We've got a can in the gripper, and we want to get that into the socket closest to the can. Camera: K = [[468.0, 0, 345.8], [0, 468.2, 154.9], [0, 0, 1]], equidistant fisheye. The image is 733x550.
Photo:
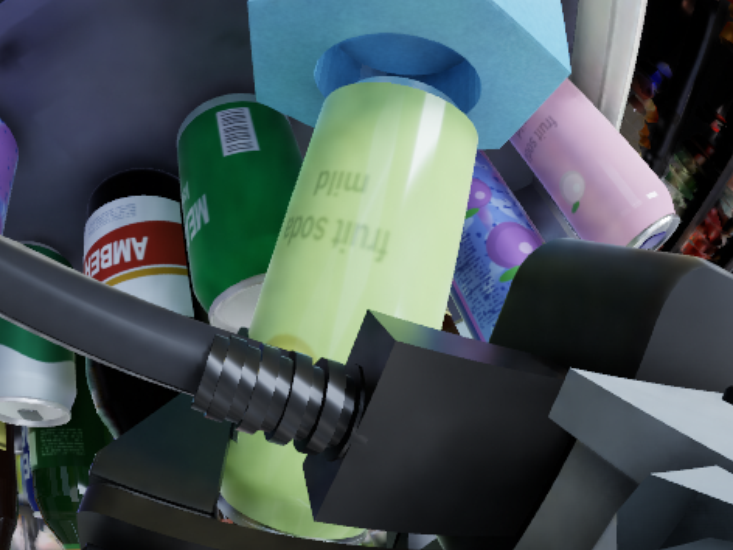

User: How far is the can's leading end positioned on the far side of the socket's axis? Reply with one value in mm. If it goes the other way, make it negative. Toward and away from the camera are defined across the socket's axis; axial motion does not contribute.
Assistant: 11

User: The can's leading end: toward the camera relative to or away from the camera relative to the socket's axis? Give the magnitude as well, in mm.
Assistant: Away, 11 mm

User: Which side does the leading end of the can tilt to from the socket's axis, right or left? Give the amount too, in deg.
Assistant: Right, 7°

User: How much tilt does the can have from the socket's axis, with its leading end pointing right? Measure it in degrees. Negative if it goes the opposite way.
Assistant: 7
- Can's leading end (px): (403, 110)
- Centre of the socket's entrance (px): (397, 87)
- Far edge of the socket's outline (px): (393, 127)
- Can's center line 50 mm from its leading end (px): (370, 238)
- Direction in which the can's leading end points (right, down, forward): [0.26, -0.88, 0.40]
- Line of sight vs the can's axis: 59°
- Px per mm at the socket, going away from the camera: 1.5
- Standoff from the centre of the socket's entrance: 3 mm
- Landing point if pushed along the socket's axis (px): (404, 104)
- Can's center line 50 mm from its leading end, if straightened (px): (388, 242)
